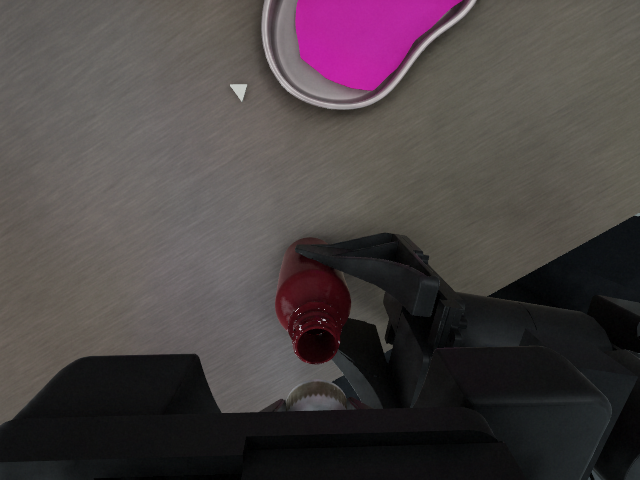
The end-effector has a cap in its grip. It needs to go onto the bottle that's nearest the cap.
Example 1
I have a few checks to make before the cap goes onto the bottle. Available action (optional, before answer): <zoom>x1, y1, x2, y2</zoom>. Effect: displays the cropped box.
<zoom>210, 290, 400, 480</zoom>
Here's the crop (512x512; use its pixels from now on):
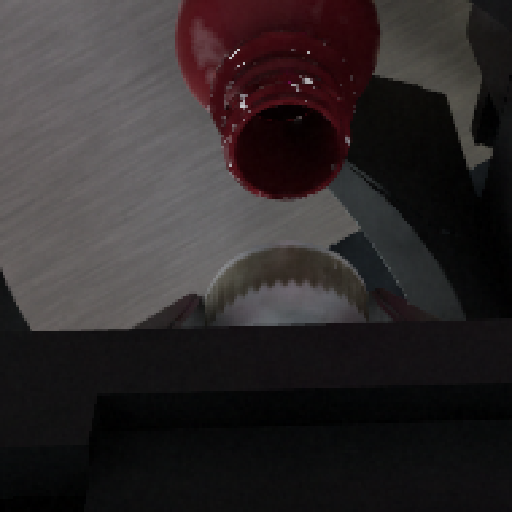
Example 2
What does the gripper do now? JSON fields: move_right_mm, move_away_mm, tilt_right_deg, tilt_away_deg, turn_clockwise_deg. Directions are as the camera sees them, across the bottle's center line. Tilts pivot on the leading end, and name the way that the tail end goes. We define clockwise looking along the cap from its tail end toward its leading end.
{"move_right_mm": 2.4, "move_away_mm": -15.9, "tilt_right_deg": 1, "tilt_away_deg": 2, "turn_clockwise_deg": 0}
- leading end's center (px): (286, 312)
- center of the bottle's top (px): (287, 151)
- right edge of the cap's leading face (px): (370, 305)
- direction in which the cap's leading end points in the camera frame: [-0.04, -0.23, 0.97]
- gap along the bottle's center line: 25.4 mm
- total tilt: 1.9°
